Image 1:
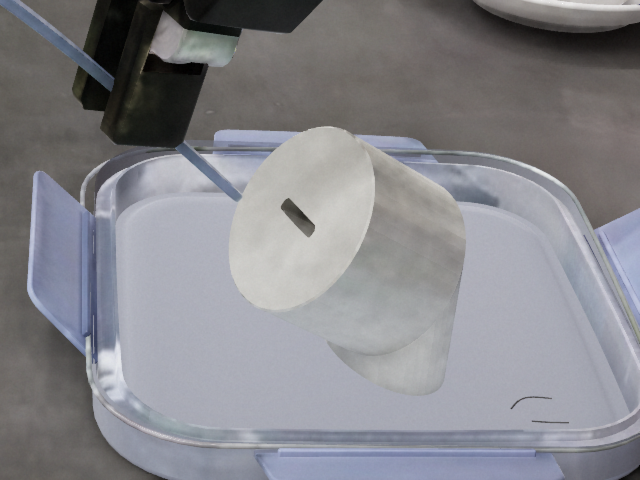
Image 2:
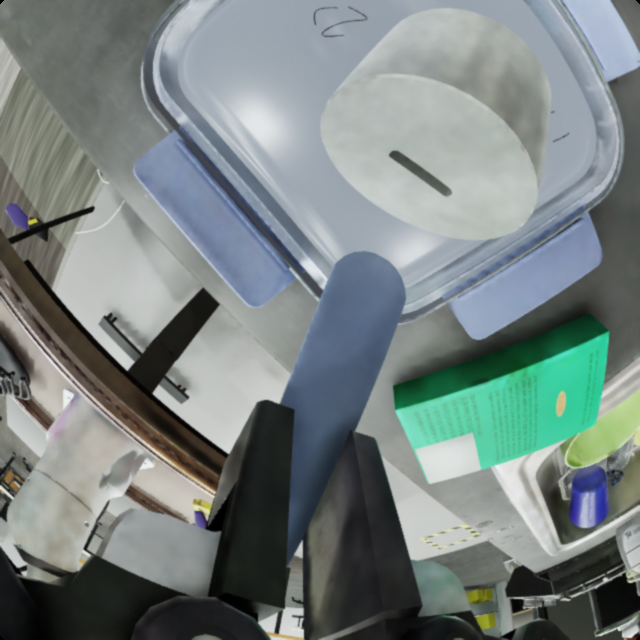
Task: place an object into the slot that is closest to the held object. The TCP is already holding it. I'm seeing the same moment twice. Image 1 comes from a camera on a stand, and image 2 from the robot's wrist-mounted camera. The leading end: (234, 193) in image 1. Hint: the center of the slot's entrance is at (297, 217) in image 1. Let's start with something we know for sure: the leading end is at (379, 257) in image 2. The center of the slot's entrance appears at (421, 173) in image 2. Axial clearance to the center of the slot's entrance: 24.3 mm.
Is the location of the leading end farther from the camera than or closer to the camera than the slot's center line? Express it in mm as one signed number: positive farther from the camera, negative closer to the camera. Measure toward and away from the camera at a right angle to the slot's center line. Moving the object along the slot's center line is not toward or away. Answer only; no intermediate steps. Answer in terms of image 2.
+2.1
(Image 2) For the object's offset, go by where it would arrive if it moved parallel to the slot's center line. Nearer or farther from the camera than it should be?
farther
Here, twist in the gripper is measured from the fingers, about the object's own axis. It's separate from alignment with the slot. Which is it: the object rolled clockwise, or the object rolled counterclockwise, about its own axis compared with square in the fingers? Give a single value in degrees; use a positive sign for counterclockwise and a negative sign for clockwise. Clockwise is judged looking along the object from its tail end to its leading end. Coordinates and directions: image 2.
+1.1
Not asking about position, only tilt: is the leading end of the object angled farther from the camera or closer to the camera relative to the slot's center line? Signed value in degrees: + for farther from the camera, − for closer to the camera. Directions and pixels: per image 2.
+8.7
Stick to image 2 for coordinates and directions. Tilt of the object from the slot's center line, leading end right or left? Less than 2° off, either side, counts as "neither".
Left
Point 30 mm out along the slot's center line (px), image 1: (223, 178)
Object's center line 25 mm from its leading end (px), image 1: (180, 148)
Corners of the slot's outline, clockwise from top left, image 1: (287, 196), (317, 227), (308, 239), (279, 207)
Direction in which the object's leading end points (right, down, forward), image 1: [0.53, 0.45, 0.72]
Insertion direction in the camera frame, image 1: [0.67, 0.34, 0.66]
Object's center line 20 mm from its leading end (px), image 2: (348, 340)
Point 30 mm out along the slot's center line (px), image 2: (369, 277)
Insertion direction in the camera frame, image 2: [0.47, -0.88, 0.08]
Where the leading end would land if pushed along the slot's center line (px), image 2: (419, 178)
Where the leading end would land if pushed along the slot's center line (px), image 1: (294, 224)
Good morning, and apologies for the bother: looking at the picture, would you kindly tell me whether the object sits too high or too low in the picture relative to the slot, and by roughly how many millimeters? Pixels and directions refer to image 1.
Too low, by 2.1 mm
